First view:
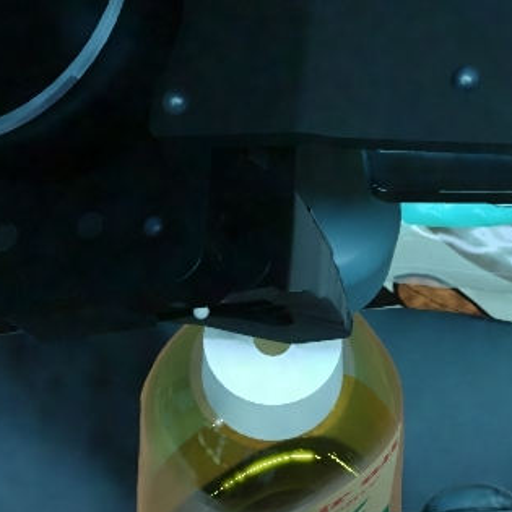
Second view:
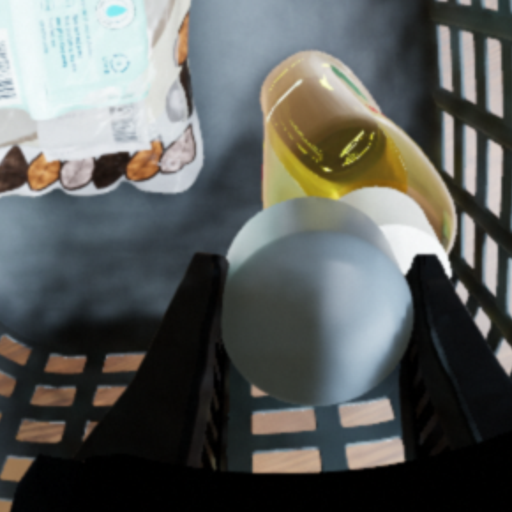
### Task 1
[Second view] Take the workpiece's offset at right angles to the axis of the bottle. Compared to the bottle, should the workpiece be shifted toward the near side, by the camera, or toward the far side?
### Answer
Toward the far side, 10.2 mm.
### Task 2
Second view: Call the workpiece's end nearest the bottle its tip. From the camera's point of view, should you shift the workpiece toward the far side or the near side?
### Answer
The far side
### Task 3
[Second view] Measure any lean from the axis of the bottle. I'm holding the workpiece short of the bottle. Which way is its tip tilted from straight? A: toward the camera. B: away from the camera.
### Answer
B
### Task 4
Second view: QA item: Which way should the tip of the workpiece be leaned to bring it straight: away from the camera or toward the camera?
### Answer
The tip should be leaned 5° toward the camera.
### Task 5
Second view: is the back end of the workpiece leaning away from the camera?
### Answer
no
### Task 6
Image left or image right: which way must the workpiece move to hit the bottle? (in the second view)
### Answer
Image right
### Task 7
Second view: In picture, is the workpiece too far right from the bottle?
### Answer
No
